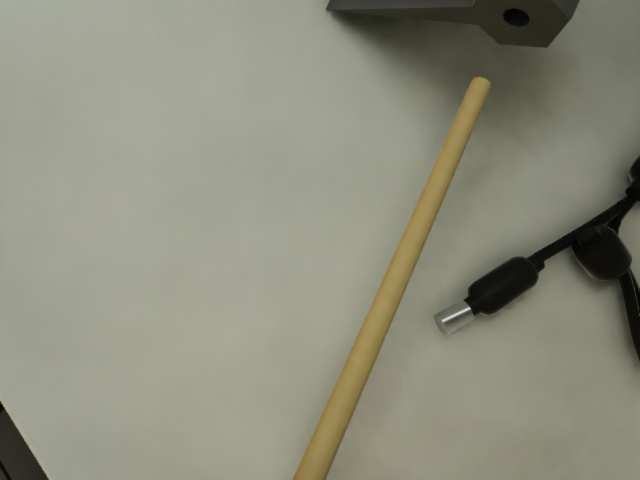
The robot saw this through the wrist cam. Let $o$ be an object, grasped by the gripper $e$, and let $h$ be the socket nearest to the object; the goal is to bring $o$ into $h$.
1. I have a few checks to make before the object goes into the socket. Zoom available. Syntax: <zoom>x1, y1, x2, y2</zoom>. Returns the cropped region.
<zoom>360, 0, 640, 280</zoom>
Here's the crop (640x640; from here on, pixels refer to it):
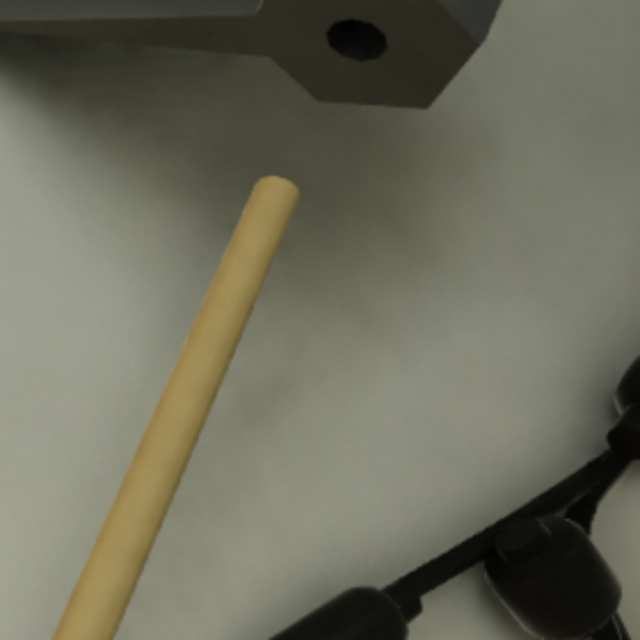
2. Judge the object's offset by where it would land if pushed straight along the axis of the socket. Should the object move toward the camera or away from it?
toward
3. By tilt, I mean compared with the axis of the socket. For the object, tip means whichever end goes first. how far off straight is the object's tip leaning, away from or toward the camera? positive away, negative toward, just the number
+5.2°
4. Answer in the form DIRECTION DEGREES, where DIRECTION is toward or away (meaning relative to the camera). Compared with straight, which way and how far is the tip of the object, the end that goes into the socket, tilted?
away 5.2
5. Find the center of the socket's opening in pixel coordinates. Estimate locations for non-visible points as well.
(356, 40)
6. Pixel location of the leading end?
(277, 190)
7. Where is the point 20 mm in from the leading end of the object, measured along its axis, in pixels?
(200, 367)
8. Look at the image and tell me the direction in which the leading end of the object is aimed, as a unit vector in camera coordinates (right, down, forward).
[0.42, -0.88, 0.20]
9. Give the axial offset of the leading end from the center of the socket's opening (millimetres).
11
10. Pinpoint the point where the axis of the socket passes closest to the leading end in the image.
(310, 146)
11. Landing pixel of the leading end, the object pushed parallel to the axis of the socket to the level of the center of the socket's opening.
(320, 93)
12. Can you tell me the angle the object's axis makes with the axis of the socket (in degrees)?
5.2
